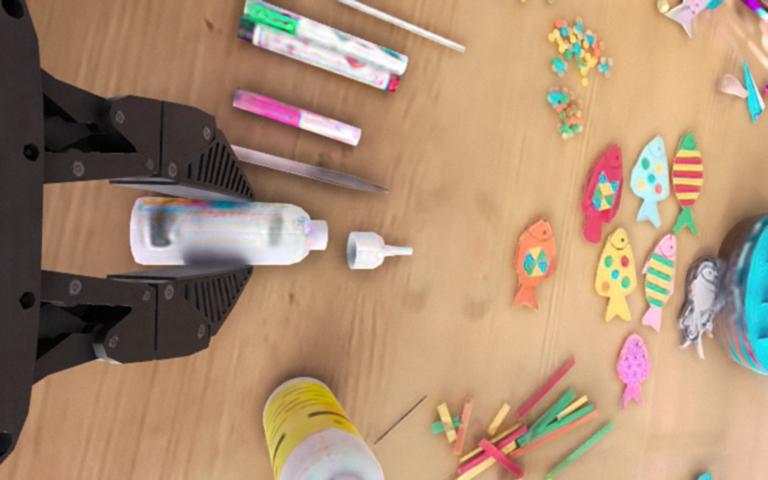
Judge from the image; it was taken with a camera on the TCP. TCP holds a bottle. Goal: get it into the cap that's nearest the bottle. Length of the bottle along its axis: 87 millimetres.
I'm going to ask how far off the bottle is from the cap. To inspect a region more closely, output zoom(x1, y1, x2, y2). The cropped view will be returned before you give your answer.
zoom(190, 170, 400, 380)
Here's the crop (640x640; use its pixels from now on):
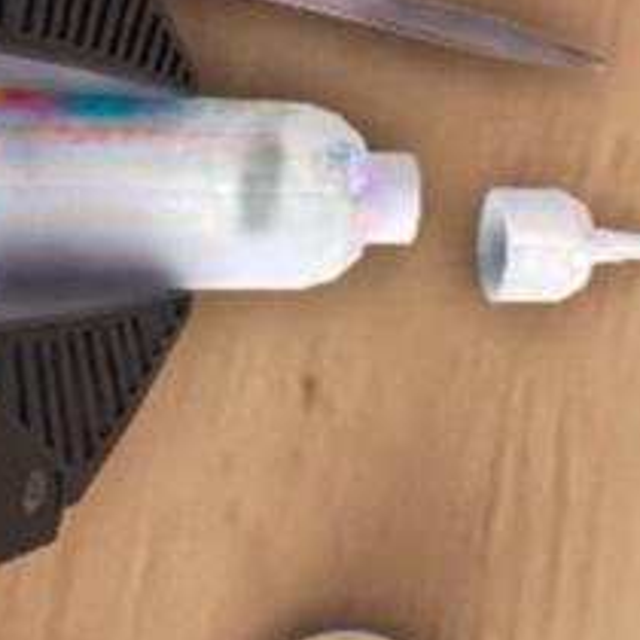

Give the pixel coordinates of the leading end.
(409, 198)

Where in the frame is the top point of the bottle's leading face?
(410, 154)

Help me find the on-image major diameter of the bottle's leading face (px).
89 px

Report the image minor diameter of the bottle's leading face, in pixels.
21 px

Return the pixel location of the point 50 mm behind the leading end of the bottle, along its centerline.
(99, 191)

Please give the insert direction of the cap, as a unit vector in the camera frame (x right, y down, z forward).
[0.93, 0.02, 0.36]

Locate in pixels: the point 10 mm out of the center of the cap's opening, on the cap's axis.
(437, 243)

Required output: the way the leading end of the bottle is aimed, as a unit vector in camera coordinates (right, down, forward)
[0.93, 0.02, 0.37]

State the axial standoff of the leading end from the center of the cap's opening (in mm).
14.8 mm

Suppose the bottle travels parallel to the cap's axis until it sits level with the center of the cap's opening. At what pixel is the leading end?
(491, 201)

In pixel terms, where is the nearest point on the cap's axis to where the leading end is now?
(410, 242)

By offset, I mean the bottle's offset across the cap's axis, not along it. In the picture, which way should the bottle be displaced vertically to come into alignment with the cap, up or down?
Down

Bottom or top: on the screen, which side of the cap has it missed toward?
top
